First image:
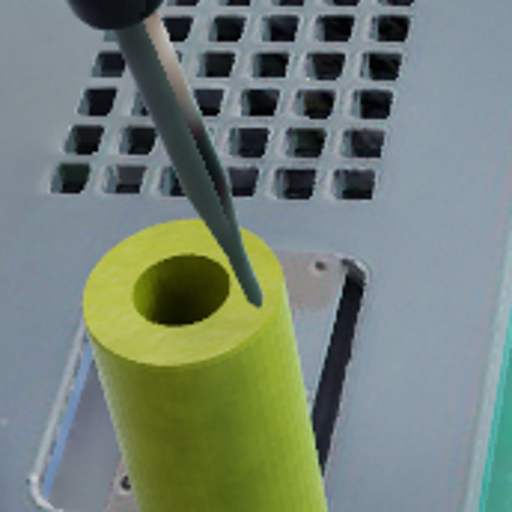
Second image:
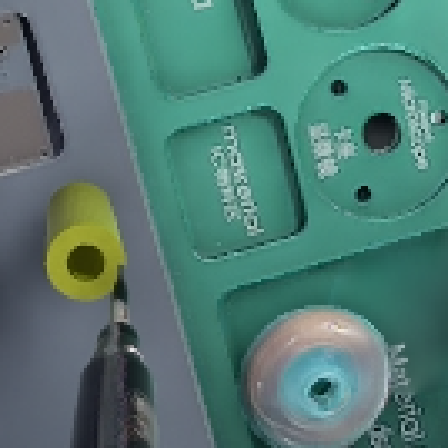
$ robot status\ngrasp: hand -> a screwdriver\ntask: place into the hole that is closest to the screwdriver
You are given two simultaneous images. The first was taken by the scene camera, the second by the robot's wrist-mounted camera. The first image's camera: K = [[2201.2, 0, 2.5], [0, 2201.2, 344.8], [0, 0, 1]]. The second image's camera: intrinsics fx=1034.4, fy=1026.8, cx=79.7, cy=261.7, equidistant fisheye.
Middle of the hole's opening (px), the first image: [181, 289]
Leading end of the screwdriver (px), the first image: [259, 306]
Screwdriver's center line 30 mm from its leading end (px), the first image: [143, 41]
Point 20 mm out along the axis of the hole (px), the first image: [137, 103]
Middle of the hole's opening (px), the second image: [85, 262]
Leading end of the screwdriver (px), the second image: [121, 264]
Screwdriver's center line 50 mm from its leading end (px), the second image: [116, 380]
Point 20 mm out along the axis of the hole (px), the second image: [89, 289]
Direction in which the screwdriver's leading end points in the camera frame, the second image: [0.05, -0.37, 0.93]
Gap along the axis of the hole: 0.9 mm
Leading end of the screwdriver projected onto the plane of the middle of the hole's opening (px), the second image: [121, 263]
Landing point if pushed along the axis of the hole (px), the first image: [260, 313]
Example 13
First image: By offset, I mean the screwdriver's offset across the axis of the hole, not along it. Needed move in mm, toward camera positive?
-4.5 mm
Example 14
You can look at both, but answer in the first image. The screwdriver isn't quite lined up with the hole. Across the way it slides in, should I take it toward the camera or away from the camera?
away
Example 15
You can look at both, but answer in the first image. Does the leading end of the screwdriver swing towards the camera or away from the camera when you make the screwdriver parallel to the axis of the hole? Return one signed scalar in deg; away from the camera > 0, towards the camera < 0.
-3
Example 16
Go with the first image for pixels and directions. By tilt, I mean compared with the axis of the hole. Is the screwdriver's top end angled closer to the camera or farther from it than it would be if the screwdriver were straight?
It's angled closer to the camera.
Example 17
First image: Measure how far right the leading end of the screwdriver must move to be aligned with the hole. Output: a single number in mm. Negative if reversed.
-5.7
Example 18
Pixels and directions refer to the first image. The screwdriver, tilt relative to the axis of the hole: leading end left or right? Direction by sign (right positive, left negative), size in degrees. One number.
8
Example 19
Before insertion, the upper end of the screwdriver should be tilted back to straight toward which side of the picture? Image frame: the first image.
Right
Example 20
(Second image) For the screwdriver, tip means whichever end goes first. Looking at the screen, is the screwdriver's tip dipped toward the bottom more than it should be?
No
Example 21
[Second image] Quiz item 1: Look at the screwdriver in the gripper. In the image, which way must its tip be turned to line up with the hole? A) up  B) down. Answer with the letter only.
B
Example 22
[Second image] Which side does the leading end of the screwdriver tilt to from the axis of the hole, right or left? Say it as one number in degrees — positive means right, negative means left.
4
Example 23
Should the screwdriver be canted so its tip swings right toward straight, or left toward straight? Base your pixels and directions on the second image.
Left
